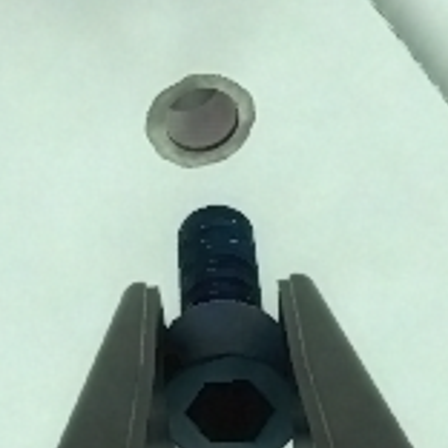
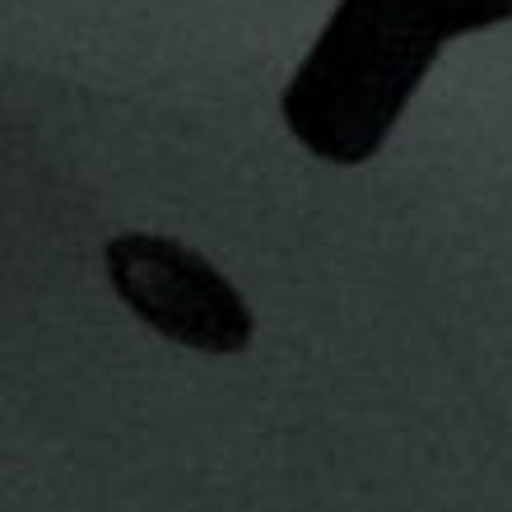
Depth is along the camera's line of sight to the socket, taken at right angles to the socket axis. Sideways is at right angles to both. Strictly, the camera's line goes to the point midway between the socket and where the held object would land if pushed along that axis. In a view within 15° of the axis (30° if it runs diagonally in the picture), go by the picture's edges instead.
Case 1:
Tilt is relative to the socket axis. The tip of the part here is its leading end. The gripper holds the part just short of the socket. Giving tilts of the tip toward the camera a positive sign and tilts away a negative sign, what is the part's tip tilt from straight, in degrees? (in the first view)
-6°
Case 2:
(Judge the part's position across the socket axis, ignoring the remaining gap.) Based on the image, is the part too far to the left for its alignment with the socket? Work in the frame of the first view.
Yes
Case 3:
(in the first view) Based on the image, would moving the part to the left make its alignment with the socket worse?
Yes
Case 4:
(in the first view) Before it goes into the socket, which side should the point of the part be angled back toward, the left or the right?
It should be angled back toward the left.
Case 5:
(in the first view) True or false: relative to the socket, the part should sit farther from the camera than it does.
False
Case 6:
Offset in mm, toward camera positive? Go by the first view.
-1.1 mm
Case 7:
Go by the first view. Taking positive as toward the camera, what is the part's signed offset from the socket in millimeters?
-1.1 mm
